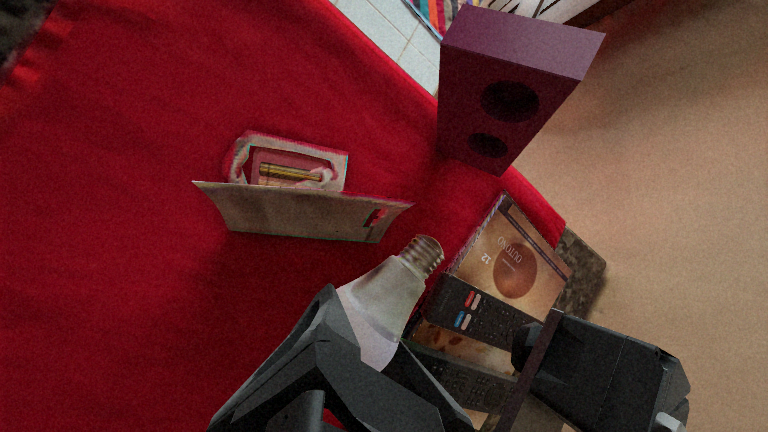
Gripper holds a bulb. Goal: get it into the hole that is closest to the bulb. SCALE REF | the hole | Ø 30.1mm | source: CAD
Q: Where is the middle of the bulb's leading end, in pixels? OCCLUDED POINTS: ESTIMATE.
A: x=435, y=240
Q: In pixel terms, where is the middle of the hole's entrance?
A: x=486, y=146
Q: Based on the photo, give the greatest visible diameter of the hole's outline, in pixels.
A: 43 px
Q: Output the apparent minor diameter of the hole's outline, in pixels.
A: 22 px
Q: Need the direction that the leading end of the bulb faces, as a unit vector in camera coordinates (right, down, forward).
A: [0.68, -0.72, 0.09]
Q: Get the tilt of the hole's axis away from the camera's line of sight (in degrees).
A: 60.1 deg
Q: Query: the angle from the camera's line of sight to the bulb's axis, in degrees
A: 80.5 deg
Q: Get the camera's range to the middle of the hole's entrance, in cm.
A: 18.8 cm
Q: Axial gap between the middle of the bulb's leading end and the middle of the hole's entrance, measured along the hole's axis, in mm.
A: 80 mm
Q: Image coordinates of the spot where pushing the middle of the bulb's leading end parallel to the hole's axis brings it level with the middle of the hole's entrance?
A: x=486, y=146
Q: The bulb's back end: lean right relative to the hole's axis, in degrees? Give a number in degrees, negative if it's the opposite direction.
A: -13.1
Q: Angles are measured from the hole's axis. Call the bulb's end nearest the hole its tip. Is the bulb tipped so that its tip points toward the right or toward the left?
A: Its tip points toward the right.
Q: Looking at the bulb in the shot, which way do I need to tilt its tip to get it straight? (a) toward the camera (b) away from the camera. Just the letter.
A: a
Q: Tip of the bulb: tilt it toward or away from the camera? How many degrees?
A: Toward, 4.9°
